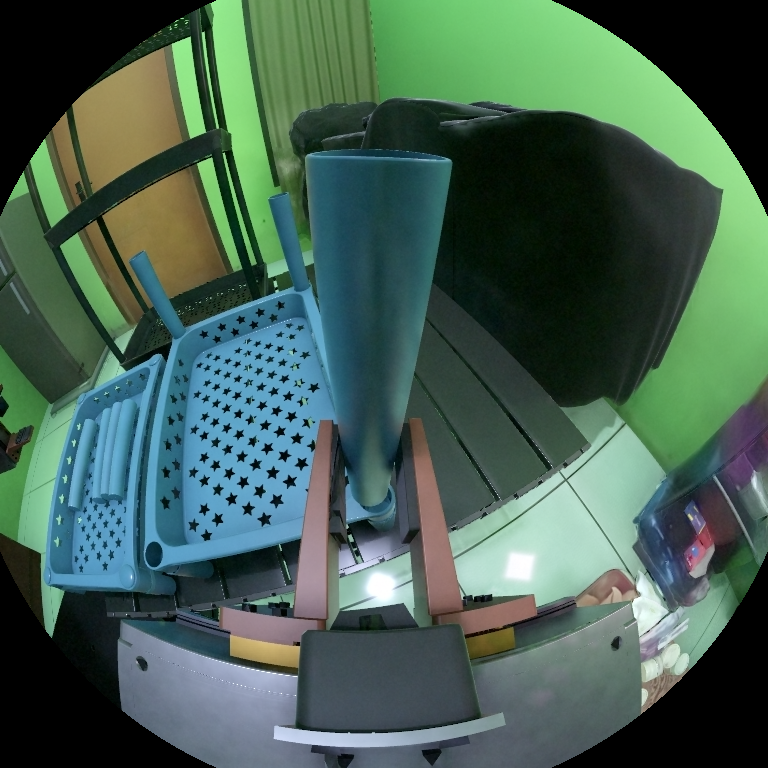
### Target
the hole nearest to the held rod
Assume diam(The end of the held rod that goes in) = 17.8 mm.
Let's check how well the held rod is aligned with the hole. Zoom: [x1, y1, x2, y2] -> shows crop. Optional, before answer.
[280, 410, 450, 580]
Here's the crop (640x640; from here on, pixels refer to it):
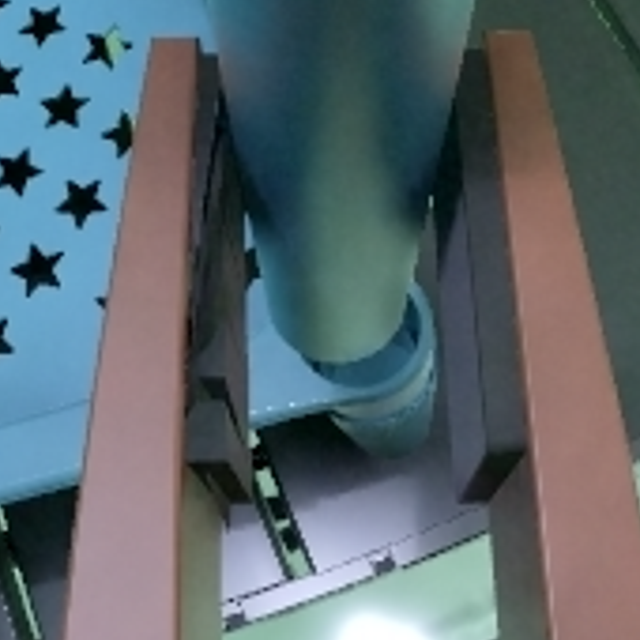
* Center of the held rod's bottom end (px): (336,301)
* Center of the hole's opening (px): (356,326)
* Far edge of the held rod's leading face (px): (315,242)
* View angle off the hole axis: 18.7°
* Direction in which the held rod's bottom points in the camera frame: [-0.05, 0.65, 0.76]
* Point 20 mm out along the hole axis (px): (341,283)
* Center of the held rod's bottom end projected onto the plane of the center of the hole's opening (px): (359,361)
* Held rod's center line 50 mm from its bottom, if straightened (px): (268,117)
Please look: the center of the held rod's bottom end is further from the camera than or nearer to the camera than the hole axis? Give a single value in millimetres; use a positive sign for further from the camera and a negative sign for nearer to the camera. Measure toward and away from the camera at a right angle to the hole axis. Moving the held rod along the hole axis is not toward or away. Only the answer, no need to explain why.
-6
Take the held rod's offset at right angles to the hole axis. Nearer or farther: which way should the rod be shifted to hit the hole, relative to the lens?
Farther
